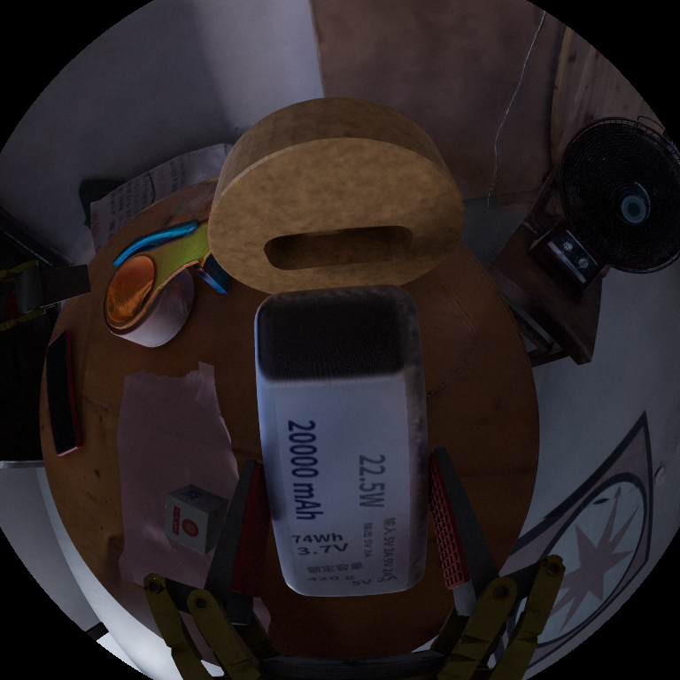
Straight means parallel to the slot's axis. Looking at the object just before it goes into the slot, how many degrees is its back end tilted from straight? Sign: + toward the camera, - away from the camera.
-6.9°

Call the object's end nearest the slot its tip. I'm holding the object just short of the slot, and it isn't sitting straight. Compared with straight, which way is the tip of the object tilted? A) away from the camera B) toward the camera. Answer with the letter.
B

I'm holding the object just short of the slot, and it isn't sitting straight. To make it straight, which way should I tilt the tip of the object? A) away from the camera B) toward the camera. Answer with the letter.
A

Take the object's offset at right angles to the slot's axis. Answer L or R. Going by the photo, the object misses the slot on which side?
L

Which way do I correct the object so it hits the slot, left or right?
right

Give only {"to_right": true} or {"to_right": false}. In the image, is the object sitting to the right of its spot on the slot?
{"to_right": false}
